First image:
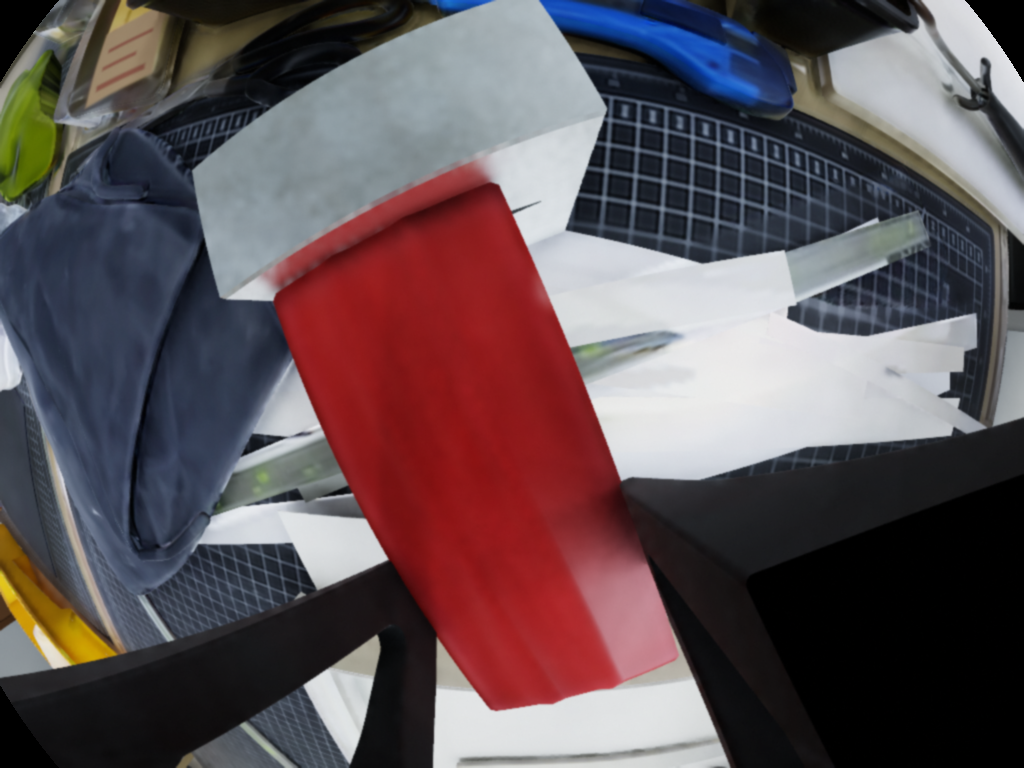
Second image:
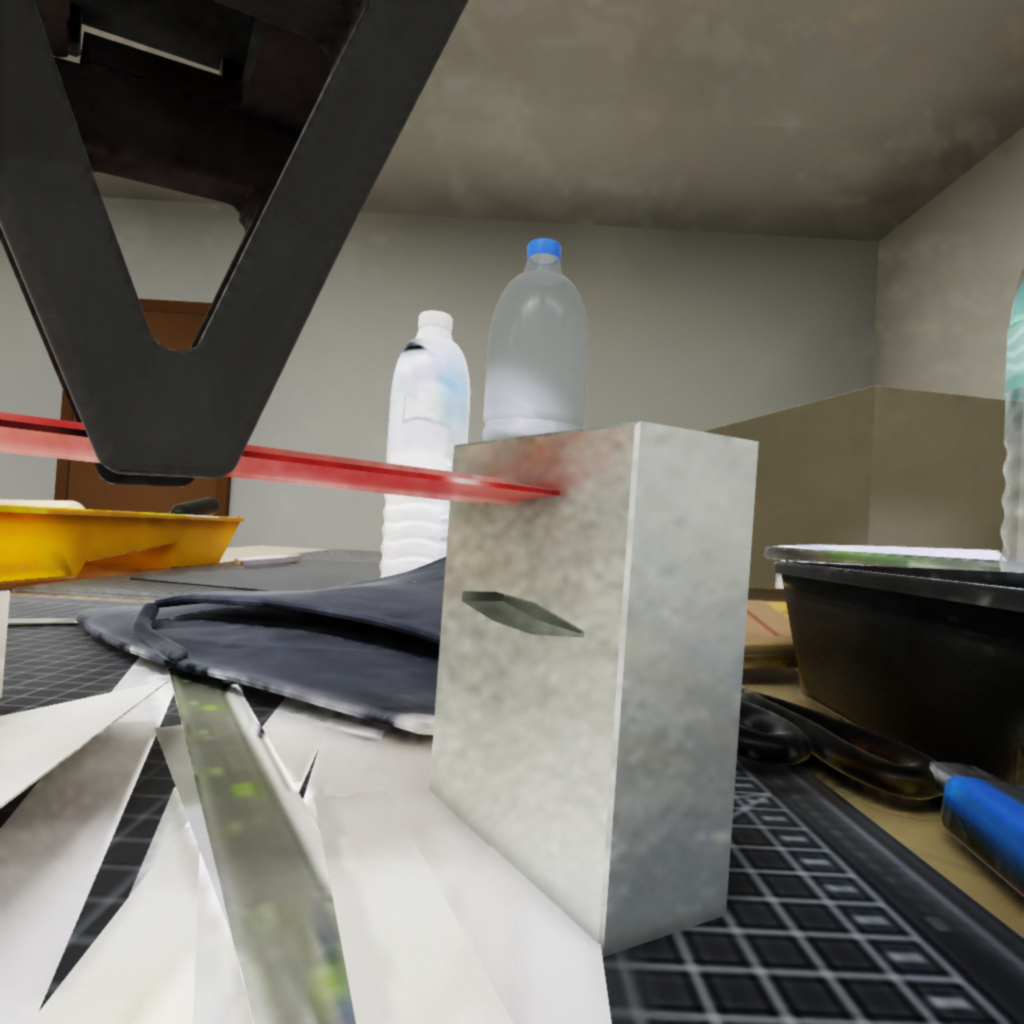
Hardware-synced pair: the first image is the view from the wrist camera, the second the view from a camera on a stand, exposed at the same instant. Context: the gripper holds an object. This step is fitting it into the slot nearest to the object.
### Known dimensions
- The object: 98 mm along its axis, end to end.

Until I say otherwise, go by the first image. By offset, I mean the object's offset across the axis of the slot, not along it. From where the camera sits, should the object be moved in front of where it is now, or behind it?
behind

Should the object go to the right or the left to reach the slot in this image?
The right

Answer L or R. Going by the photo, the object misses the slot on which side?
L

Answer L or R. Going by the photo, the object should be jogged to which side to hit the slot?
R
